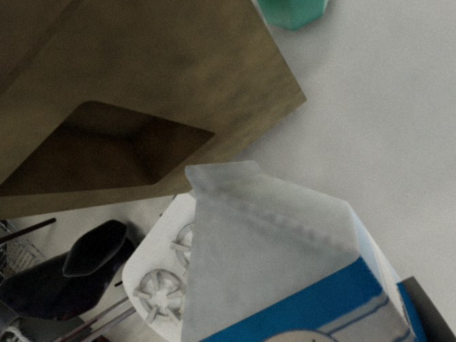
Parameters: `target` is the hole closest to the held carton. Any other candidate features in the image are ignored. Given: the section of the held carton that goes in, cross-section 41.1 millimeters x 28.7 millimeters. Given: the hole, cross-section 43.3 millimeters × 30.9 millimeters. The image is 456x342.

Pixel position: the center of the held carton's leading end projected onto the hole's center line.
(154, 202)

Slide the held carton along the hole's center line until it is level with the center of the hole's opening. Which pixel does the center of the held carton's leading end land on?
(204, 124)

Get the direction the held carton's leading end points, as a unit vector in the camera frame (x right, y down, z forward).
[-0.53, -0.83, 0.19]

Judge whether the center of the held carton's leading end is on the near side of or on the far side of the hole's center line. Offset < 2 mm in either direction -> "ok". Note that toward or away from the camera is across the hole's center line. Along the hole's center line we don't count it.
ok

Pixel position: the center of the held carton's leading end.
(228, 162)

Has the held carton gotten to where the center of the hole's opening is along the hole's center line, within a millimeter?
No

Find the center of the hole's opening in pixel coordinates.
(132, 157)

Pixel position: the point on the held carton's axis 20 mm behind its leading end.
(267, 227)

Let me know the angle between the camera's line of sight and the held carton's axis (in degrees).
78.1

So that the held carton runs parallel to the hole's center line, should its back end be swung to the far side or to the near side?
Near side

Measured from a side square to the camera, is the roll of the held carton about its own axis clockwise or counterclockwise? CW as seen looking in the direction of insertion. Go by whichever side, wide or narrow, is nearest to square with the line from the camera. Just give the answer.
Counterclockwise
